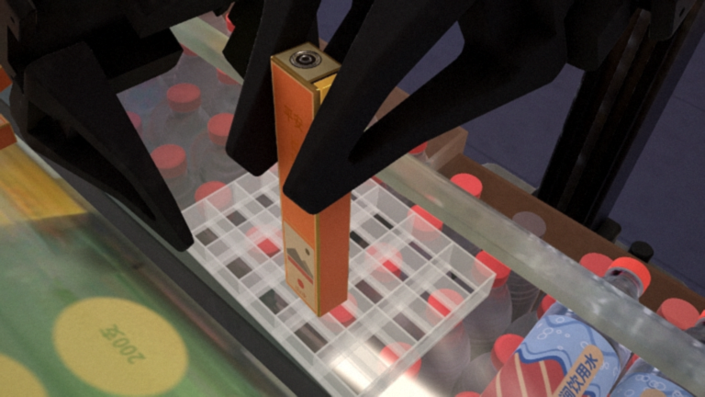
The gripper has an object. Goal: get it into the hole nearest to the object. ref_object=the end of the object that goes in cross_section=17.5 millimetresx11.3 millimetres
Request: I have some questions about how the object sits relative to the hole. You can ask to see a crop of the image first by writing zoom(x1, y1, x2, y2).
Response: zoom(160, 147, 410, 397)
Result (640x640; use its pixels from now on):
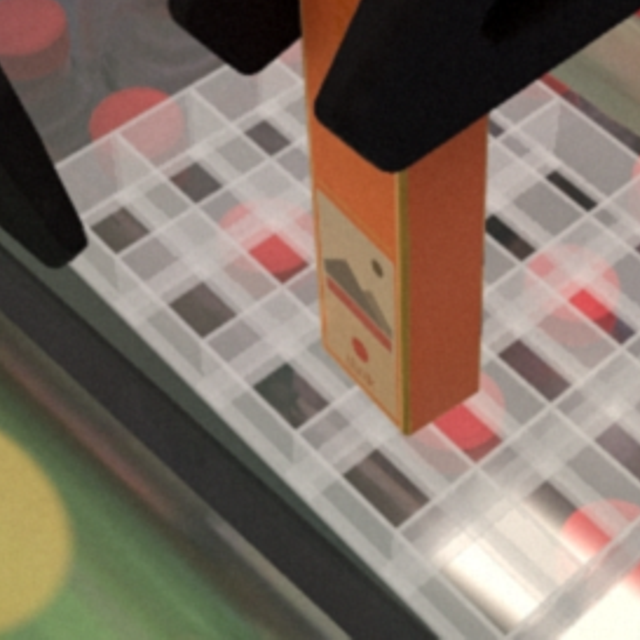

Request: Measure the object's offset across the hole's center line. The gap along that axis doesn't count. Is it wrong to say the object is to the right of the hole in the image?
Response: No

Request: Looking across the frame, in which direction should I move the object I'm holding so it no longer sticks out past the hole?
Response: To the left.

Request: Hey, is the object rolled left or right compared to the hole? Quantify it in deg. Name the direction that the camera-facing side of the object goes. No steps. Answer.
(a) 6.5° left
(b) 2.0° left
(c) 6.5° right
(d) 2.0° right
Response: a

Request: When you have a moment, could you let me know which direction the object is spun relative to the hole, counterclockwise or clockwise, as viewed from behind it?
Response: Clockwise

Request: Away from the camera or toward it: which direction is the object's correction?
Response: Away from the camera.

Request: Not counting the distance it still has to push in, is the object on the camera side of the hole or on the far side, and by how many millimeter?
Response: On the camera side, 1.6 mm.

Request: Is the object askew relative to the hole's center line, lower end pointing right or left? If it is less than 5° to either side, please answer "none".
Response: none

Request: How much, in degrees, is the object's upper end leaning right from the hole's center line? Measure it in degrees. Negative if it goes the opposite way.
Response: -2.4

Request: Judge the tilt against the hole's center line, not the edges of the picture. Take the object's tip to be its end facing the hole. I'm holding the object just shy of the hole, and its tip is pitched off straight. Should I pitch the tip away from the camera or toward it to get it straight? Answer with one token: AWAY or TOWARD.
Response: AWAY

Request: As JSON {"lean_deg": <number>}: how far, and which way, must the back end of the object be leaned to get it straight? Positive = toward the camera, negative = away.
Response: {"lean_deg": 2.8}

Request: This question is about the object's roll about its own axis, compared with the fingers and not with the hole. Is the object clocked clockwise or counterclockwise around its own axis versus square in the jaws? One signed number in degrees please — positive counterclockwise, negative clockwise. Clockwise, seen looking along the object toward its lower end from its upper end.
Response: -7.9

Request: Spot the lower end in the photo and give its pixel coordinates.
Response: (400, 369)

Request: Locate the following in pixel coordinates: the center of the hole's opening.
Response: (385, 449)

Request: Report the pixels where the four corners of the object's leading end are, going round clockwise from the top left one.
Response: (319, 347), (394, 303), (482, 392), (406, 441)

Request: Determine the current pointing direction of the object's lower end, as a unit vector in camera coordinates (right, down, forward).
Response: [-0.03, 0.72, 0.70]

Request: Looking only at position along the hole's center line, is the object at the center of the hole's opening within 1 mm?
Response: no

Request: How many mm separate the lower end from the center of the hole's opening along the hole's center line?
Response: 20.1 mm

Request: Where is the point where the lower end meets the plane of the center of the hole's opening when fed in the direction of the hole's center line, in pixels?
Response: (395, 460)
